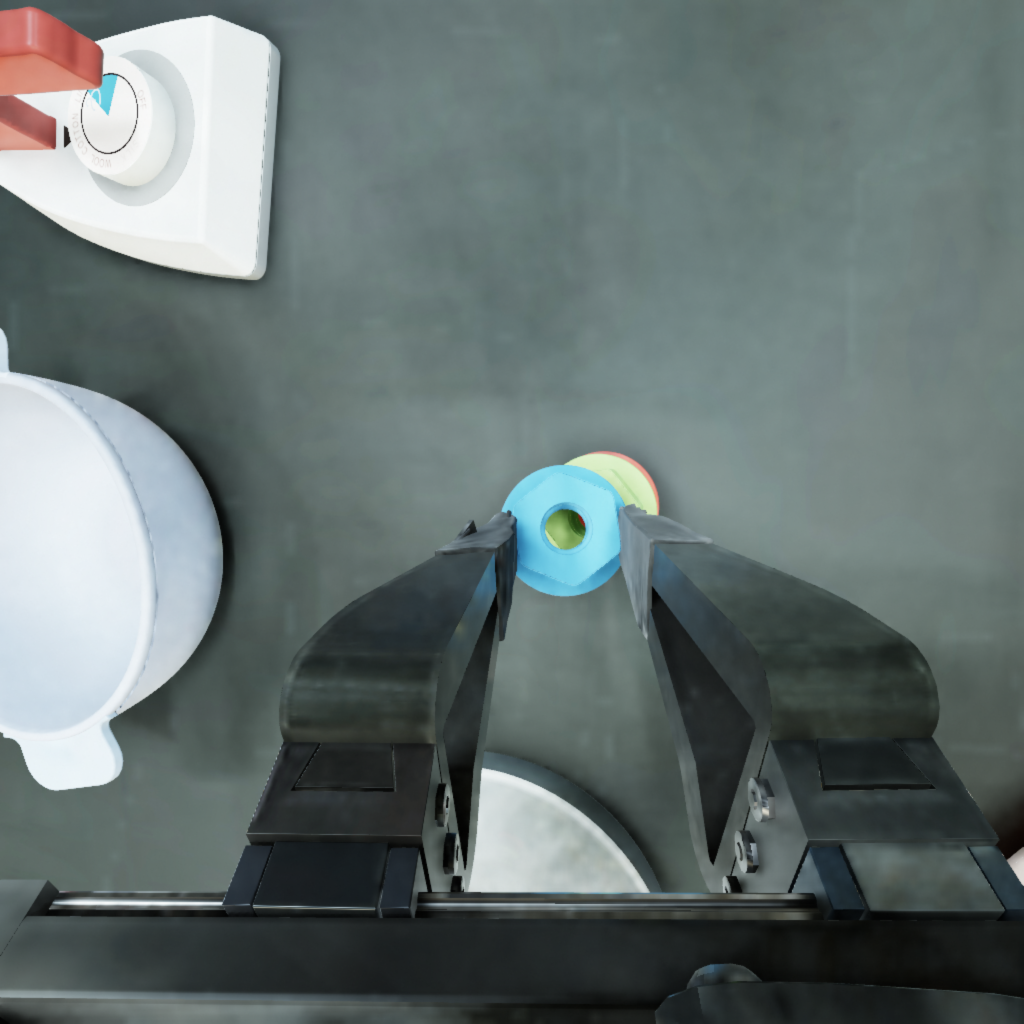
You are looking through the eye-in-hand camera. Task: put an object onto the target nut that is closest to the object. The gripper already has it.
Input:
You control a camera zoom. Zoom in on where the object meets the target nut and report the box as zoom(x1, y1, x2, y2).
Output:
zoom(450, 410, 670, 630)
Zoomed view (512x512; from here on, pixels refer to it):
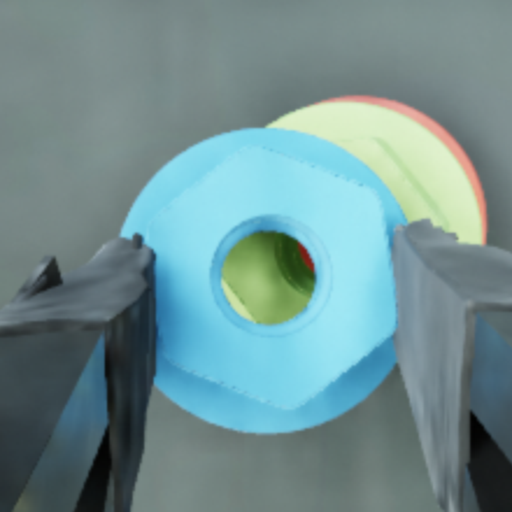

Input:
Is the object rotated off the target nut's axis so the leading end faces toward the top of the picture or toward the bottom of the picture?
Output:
Down

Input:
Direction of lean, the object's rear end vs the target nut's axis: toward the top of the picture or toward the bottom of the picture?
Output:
Up

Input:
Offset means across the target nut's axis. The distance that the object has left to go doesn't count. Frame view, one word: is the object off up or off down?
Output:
down

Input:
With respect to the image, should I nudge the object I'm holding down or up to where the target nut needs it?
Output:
up

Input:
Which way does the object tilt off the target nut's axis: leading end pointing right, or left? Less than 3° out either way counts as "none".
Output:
Left

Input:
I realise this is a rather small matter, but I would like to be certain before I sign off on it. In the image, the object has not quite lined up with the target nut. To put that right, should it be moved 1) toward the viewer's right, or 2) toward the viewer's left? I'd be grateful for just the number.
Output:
1

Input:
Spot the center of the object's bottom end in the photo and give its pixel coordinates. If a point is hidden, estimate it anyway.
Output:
(265,279)

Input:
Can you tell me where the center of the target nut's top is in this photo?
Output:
(326,249)

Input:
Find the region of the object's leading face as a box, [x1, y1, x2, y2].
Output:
[114, 129, 418, 432]

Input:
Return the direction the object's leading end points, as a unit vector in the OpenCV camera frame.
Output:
[0.04, 0.06, 1.00]

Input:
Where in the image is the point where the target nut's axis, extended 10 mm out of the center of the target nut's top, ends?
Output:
(311,258)

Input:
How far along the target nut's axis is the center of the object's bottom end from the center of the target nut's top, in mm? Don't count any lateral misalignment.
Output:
Can't tell exactly from nearly end-on: about 0 to 13 mm. A look from the side would settle it.

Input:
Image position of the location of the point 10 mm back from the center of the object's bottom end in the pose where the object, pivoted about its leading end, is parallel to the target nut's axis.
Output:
(245,292)

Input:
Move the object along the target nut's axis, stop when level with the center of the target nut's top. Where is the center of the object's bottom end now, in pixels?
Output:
(282,269)

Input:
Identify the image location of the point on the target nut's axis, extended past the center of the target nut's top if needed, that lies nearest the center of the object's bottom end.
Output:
(312,258)
